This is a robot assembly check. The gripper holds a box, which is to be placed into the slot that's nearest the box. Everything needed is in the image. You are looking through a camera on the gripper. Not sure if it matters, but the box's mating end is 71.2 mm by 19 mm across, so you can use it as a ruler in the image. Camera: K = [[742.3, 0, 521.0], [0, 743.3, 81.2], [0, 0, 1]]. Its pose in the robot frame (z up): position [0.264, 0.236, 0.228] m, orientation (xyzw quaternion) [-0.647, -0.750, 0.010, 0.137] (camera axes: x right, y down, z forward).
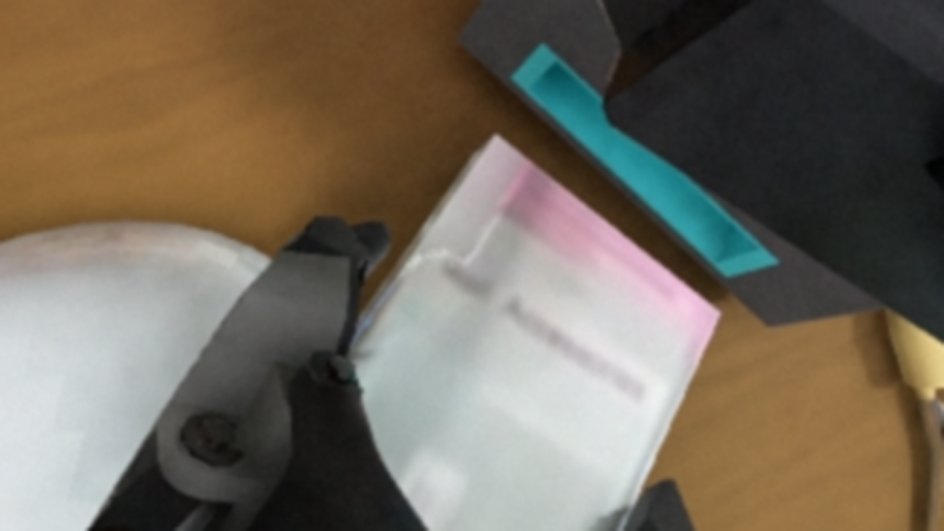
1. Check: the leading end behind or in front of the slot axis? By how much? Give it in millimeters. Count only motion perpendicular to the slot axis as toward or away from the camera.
1.9 mm behind

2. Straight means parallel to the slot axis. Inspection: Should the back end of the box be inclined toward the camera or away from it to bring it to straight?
The back end should be inclined 5° toward the camera.

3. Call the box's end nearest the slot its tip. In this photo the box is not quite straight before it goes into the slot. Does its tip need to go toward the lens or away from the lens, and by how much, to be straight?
Away from the lens, 5°

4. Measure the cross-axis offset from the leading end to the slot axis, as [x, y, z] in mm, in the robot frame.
[-0.7, -0.1, 1.8]

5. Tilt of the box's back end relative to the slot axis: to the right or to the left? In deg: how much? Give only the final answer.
4 degrees right

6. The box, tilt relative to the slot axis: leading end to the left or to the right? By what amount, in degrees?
4 degrees left

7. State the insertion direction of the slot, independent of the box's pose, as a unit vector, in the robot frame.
[-0.79, 0.54, -0.28]

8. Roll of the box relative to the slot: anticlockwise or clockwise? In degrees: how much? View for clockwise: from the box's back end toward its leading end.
1 degree clockwise

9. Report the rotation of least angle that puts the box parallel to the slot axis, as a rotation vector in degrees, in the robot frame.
[-1, -4, -5]

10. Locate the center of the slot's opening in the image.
(639, 165)

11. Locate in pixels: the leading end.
(593, 230)

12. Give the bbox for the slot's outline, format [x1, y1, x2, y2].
[527, 60, 760, 262]

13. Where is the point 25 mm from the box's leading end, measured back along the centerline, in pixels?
(542, 314)

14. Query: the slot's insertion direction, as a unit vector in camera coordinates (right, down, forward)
[0.57, -0.62, 0.53]

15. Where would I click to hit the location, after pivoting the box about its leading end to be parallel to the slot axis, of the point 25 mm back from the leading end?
(538, 307)
